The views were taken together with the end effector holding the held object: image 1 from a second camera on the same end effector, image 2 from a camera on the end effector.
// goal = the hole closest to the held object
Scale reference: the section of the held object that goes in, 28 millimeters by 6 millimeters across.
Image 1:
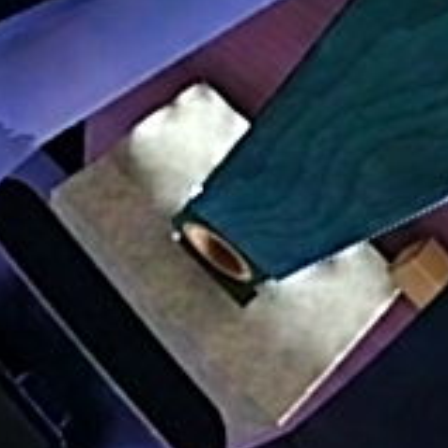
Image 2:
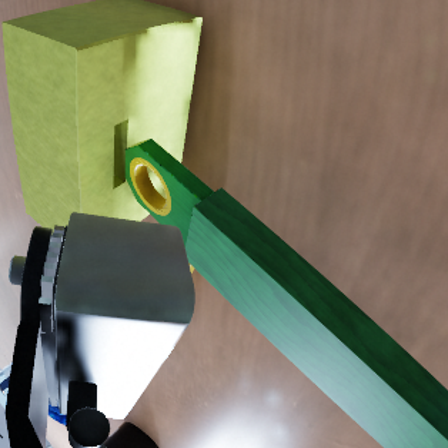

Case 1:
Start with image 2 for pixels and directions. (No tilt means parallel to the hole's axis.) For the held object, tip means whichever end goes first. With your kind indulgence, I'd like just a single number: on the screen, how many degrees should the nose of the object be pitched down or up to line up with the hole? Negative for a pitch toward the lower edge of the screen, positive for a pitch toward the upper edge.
-10°
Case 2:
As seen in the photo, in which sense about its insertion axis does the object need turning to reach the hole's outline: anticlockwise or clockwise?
clockwise
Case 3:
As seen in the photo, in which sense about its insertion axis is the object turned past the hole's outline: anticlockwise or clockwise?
anticlockwise
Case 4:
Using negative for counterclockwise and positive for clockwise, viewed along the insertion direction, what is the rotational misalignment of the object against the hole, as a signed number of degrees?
-8°
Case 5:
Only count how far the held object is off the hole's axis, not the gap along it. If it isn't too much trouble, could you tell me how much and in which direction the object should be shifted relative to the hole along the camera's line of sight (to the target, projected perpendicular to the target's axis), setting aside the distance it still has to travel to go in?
3.0 mm away from the camera
